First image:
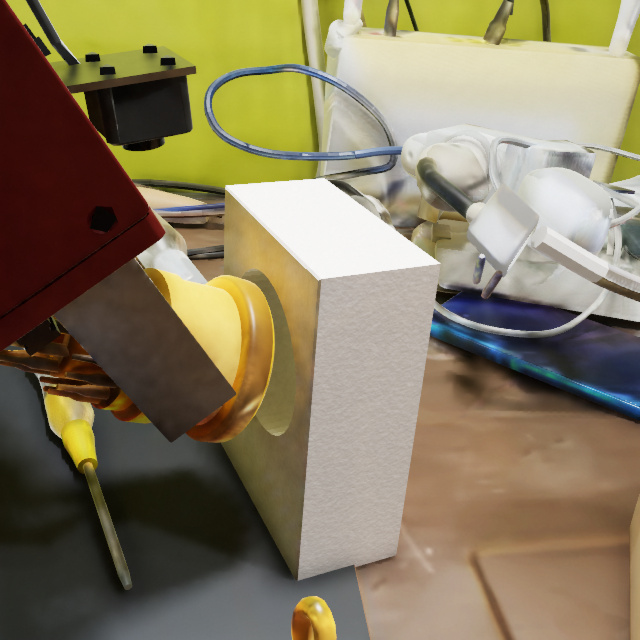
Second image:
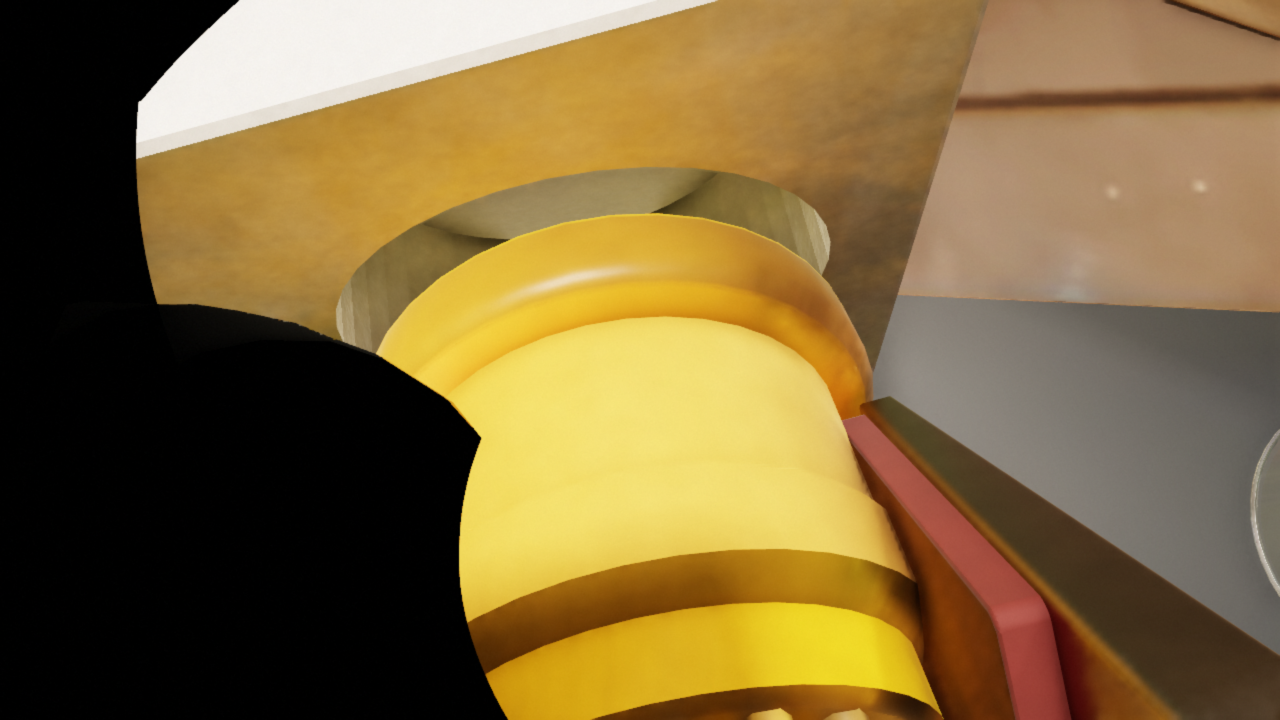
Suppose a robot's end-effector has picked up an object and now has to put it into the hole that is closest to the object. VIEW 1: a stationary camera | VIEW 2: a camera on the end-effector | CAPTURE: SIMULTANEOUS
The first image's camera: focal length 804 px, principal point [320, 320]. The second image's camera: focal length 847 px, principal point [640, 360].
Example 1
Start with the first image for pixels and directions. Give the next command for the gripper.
Swing the object's tail end 17° toward the bottom of the picture and 15° further from the camera, pivoting on its leading end. Move the object 0.0012 m toward the top of the picture. Then guide it straight in.
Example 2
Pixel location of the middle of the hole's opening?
[262, 352]
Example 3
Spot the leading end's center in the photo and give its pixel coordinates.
[231, 360]
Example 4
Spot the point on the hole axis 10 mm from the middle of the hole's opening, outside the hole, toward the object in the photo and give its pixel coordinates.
[235, 356]
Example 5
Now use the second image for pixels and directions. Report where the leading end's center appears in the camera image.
[615, 397]
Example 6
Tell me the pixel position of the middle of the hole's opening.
[591, 308]
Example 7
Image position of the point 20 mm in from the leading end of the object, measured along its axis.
[642, 544]
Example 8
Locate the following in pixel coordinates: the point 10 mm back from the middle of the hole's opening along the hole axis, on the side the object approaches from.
[605, 384]
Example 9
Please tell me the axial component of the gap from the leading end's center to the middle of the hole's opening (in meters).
0.0115 m
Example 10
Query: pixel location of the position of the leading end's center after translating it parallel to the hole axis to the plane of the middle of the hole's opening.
[598, 310]
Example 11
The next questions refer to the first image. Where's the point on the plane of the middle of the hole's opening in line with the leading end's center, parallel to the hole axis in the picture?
[263, 355]
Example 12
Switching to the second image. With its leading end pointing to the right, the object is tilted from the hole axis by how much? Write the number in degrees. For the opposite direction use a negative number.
0
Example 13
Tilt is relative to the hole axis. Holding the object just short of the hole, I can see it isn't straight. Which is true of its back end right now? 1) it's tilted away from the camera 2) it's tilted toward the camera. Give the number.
2
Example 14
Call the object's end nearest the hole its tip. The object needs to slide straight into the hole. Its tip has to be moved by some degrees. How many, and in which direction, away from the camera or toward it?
22 degrees, toward the camera.
